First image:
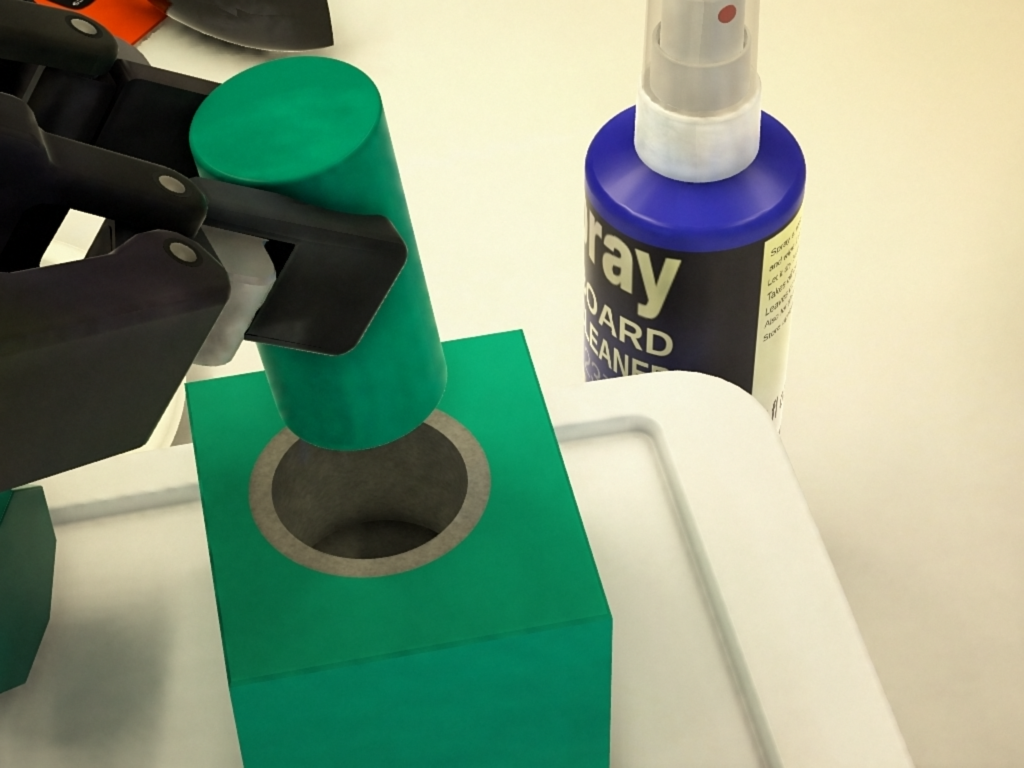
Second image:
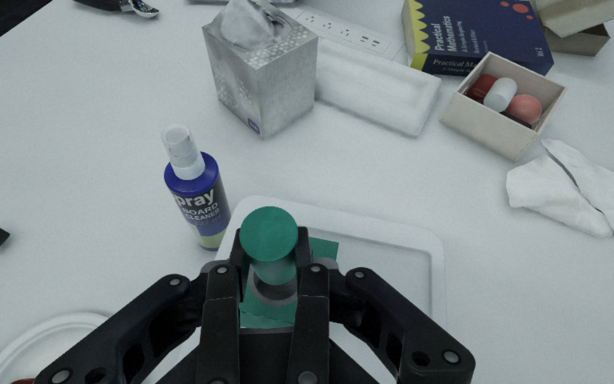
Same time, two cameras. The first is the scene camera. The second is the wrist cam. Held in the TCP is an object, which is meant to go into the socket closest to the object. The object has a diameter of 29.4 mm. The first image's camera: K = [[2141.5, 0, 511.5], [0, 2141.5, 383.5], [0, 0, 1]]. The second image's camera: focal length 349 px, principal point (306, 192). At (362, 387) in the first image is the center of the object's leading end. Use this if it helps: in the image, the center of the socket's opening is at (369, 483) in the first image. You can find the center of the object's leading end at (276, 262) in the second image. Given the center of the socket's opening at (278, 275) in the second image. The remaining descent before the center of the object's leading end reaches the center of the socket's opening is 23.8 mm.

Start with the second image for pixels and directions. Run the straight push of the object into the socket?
No. Swing the object's top 2° right and 7° farther from the camera, pivoting on its bottom. Then slide it straight in.
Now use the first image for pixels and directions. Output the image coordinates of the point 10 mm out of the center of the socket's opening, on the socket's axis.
(365, 445)
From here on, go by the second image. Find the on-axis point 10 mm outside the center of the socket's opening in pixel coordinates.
(277, 270)
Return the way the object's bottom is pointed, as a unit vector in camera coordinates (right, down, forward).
[-0.02, 0.43, 0.90]
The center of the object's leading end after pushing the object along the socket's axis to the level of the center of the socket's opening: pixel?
(277, 274)
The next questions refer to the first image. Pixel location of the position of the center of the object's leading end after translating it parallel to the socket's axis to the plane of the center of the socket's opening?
(371, 481)
